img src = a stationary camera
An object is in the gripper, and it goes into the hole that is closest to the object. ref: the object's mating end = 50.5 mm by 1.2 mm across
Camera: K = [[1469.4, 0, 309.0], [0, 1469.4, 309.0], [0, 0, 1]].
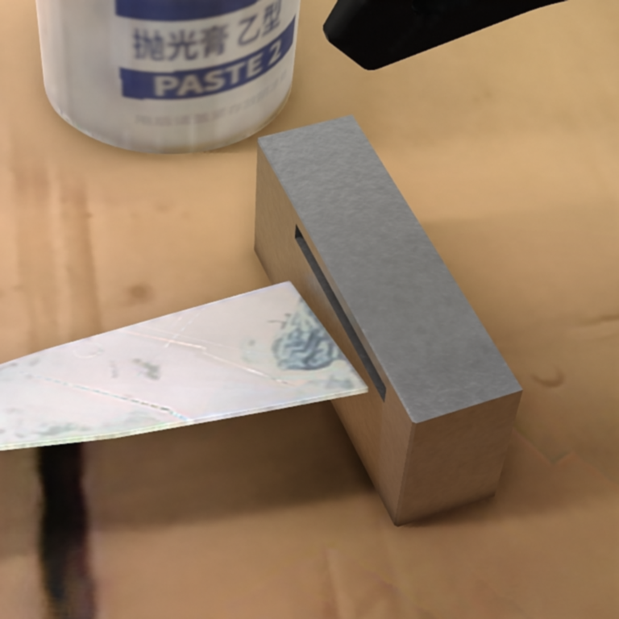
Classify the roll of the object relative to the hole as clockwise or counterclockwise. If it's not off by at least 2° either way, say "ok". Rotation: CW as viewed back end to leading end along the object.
Counterclockwise
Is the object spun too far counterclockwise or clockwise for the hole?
Counterclockwise
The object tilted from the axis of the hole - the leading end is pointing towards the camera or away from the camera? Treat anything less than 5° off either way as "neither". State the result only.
neither
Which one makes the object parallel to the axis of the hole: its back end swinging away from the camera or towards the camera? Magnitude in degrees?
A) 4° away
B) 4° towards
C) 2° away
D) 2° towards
C
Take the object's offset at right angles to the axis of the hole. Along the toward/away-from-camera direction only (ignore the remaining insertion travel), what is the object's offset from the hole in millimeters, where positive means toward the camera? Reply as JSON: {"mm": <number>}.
{"mm": -4.5}
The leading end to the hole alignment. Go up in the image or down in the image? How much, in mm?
4.7 mm up
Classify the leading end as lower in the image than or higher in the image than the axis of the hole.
Lower
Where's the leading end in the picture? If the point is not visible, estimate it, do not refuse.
[327, 332]
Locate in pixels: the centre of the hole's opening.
[338, 309]
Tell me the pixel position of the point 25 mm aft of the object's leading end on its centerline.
[229, 354]
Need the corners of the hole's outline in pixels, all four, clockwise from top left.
[295, 223], [386, 388], [384, 403], [294, 238]
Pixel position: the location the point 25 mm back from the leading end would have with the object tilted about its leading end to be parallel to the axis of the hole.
[230, 361]
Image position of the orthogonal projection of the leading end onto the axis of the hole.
[327, 312]
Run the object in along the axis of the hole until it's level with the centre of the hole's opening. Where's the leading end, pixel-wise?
[338, 329]
